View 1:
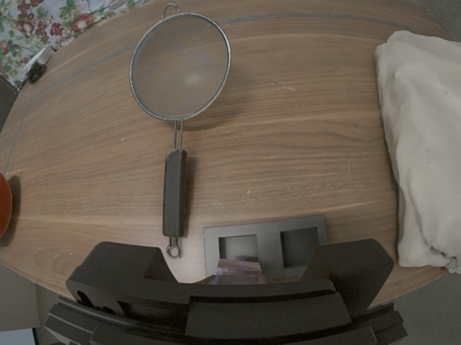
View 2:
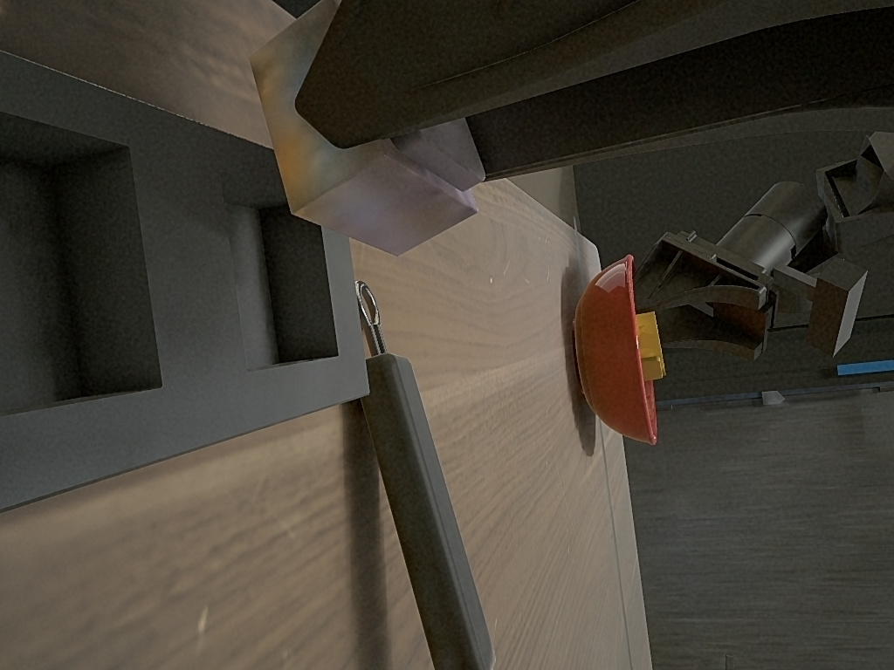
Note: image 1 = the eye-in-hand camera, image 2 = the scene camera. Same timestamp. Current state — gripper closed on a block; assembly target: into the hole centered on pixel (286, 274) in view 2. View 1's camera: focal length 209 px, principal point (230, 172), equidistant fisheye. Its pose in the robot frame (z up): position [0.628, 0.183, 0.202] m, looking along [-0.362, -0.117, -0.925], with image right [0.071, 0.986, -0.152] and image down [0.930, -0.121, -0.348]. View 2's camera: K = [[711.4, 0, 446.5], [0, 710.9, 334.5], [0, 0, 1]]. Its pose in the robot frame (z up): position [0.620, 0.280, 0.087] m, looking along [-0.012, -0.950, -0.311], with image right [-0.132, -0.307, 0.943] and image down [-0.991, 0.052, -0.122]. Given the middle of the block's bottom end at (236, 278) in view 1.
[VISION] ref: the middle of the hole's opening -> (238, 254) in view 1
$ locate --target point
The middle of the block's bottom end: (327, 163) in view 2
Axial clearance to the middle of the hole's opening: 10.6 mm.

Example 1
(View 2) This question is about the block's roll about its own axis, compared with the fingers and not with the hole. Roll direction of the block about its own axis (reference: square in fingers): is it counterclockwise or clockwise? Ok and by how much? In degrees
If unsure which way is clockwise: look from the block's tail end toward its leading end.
7.4° clockwise
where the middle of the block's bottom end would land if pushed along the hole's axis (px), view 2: (277, 174)
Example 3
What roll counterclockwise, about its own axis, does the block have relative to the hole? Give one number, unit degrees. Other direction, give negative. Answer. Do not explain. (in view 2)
-12.5
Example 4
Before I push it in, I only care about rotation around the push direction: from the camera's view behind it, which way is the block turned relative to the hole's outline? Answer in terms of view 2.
Clockwise
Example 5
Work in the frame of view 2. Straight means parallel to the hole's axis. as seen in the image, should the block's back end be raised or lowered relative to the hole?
it should be lowered.
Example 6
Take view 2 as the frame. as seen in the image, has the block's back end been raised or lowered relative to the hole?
it's been raised.
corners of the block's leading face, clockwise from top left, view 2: (247, 55), (355, 125), (397, 257), (290, 214)
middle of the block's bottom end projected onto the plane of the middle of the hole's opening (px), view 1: (238, 276)
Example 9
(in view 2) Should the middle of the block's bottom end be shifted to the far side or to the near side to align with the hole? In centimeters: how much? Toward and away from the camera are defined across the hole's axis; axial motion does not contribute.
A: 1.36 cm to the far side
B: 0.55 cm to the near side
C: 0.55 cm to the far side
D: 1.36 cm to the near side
B
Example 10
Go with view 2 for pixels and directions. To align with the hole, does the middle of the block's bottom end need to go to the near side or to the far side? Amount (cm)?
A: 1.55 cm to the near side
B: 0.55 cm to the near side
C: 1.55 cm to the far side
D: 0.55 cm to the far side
B
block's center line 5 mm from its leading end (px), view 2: (348, 150)
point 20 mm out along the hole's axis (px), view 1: (235, 255)
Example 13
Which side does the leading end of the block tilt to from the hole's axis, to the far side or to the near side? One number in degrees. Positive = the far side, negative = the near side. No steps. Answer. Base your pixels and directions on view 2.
2.8
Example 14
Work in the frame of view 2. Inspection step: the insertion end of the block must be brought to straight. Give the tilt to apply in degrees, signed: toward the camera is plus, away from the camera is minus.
2.8°
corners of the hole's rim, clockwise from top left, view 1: (218, 237), (256, 234), (259, 272), (220, 274)
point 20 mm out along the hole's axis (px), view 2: (384, 258)
